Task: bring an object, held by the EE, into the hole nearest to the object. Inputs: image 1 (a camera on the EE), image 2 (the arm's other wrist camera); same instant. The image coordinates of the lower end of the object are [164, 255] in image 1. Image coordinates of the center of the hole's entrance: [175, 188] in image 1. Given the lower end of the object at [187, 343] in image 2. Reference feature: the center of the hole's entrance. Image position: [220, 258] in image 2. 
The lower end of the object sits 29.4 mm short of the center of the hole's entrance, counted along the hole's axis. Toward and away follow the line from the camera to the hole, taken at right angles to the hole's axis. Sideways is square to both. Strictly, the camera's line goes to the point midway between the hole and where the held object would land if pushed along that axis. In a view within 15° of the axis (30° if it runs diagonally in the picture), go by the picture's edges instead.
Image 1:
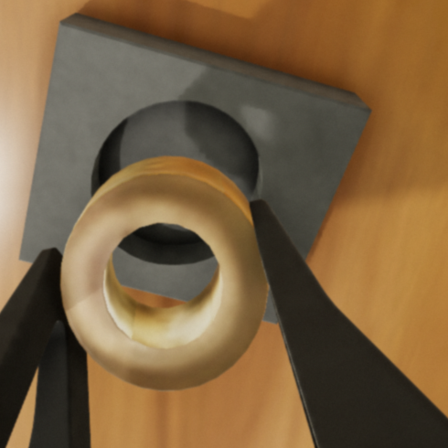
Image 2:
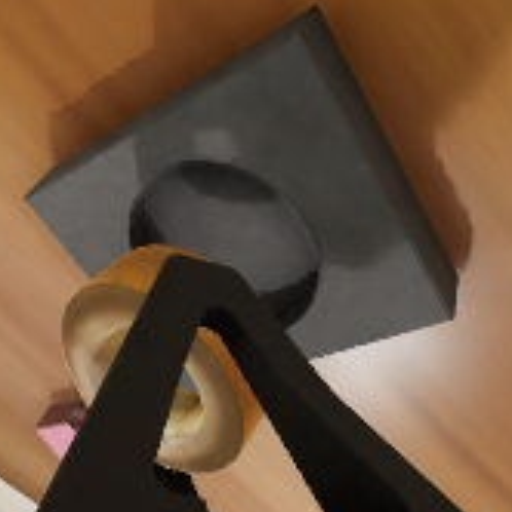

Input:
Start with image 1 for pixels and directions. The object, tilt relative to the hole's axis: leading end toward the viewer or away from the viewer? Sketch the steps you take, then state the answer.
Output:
Leading end at [164, 255]
10 mm back along its center line: [158, 272]
If it were straight, that would be at [161, 281]
The difference has a component of 7.8 px toward the viewer
At about 3.94 px/mm, that's 7.8 / 3.94 = 2.0 mm
Its back end leans asin(2.0 / 10) = 12° that way, so its leading end points away from the viewer
Answer: Away
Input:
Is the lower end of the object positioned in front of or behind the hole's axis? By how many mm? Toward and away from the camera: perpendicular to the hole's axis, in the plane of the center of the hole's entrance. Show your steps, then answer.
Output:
Image 1: leading end at [164, 255], hole at [175, 188]
Image 2: leading end at [187, 343], hole at [220, 258]
Let g be the gap along the axis, d the offset away from image 1's camera, and s the offset to the right in image 1
s ≈ -0.6 mm
In image 1 it looks 15.4 mm out along the axis: 0.44 g + 0.9 d = 15.4
In image 2 it looks 19.6 mm out along the axis: 0.62 g + 0.33 d - 0.71 s = 19.6
Solving: g = 29.5 mm, d = 2.7 mm
Answer: Behind, 2.7 mm
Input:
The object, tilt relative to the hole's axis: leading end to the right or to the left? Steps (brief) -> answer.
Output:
Leading end at [164, 255]
10 mm back along its center line: [158, 272]
If it were straight, that would be at [161, 281]
The difference has a component of 3.2 px to the left
At about 4.75 px/mm, that's 3.2 / 4.75 = 0.7 mm
Its back end leans asin(0.7 / 10) = 4° that way, so its leading end points to the right
Answer: Right
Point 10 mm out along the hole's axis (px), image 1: [173, 205]
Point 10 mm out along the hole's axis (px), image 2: [208, 282]
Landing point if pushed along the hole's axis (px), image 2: [226, 267]
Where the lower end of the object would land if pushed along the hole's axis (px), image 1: [172, 196]
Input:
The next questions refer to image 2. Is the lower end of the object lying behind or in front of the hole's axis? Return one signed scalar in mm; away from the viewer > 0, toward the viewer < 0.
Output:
1.6
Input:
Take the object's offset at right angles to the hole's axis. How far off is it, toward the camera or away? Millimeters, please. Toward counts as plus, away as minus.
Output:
-1.6 mm
